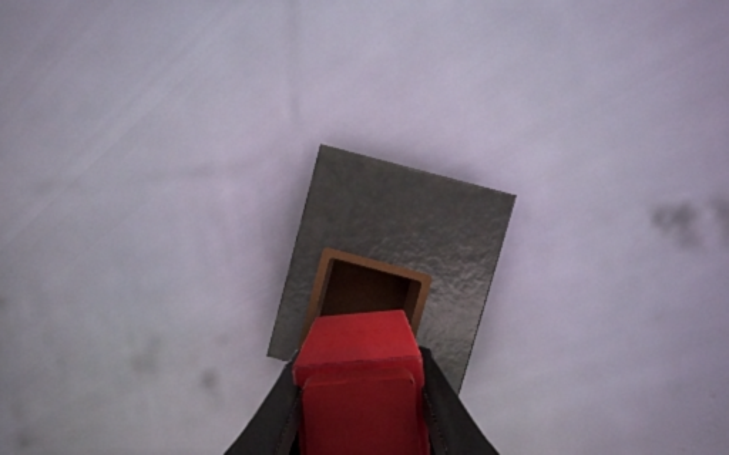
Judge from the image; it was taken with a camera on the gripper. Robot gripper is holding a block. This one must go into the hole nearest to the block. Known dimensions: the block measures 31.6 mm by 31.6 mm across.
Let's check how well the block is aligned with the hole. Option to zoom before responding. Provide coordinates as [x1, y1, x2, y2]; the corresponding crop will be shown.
[230, 135, 550, 455]
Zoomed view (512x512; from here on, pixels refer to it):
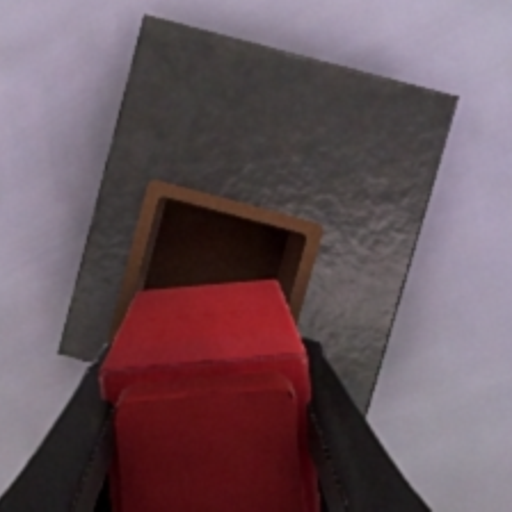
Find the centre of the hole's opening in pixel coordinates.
(213, 287)
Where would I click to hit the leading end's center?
(212, 355)
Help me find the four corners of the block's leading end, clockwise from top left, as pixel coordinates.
(134, 291), (278, 278), (290, 418), (148, 430)
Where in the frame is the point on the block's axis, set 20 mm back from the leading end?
(212, 404)
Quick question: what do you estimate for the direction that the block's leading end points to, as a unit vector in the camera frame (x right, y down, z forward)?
[0.00, -0.05, 1.00]
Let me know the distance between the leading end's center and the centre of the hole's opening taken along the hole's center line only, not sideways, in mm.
6
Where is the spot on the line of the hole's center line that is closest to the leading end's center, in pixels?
(213, 296)
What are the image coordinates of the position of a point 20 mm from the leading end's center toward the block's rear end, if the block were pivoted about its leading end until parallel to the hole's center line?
(210, 404)
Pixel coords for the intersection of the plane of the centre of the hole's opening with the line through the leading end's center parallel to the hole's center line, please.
(213, 343)
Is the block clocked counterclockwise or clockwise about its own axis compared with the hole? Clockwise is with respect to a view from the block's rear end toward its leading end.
counterclockwise
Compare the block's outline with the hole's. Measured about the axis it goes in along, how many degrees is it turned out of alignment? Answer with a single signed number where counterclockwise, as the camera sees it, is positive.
+20 degrees
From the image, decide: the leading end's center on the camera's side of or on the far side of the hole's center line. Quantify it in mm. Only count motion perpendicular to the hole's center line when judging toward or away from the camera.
13 mm to the far side
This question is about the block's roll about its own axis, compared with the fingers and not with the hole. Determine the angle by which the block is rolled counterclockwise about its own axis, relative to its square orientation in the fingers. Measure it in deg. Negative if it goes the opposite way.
+5
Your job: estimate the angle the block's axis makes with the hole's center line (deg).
1
